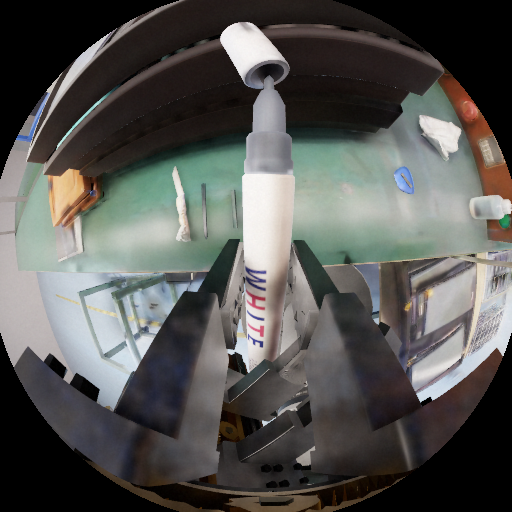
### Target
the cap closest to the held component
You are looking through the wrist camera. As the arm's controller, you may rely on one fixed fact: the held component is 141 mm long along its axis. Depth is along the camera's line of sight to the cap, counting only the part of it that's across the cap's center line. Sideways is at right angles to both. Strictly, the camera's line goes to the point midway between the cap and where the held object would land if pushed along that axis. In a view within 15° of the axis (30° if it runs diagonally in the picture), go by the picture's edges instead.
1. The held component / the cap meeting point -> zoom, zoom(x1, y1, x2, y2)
zoom(220, 40, 340, 160)
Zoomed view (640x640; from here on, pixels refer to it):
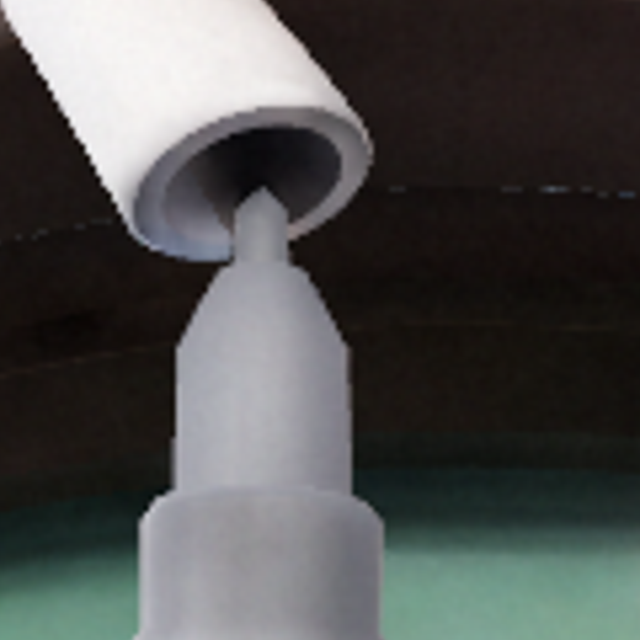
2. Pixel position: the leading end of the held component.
[261, 190]
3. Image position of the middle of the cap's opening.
[252, 187]
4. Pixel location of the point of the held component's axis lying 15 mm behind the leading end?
[262, 402]
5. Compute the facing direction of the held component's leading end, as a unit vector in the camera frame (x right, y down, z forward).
[0.00, -0.89, -0.45]
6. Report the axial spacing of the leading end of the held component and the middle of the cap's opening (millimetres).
0
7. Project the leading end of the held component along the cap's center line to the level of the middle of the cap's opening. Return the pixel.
[259, 187]
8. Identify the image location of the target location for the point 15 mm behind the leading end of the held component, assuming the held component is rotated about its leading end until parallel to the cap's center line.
[365, 370]
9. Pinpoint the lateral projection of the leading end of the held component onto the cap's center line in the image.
[255, 190]
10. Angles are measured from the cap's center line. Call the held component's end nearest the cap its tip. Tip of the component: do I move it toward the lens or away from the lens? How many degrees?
Away from the lens, 6°
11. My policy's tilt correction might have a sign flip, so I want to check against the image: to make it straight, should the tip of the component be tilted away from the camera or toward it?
The tip should be tilted away from the camera.
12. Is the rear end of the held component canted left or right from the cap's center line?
Left
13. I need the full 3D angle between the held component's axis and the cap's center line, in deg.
25
